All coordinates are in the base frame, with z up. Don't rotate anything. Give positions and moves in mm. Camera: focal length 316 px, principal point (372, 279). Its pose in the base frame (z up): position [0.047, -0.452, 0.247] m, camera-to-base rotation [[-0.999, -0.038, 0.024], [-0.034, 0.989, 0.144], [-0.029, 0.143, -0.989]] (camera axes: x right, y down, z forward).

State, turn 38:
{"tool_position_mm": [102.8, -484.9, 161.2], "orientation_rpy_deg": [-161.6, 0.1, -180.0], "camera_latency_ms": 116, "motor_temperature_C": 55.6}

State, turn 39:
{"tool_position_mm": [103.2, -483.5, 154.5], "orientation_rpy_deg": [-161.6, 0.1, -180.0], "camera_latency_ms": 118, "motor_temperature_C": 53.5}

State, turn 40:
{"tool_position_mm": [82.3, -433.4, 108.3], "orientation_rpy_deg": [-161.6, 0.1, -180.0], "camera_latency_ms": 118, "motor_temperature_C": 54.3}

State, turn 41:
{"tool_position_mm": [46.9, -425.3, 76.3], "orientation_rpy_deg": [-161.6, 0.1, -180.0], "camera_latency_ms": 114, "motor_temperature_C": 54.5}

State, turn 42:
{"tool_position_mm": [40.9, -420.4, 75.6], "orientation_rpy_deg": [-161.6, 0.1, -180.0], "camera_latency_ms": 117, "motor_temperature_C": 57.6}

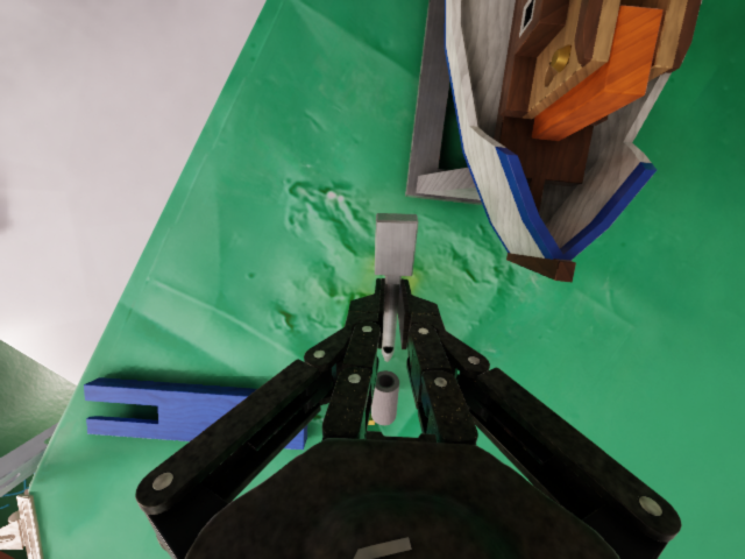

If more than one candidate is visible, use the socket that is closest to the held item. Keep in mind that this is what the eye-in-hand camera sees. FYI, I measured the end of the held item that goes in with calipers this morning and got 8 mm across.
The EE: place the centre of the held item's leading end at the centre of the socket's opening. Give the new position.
[41.1, -404.9, 73.0]
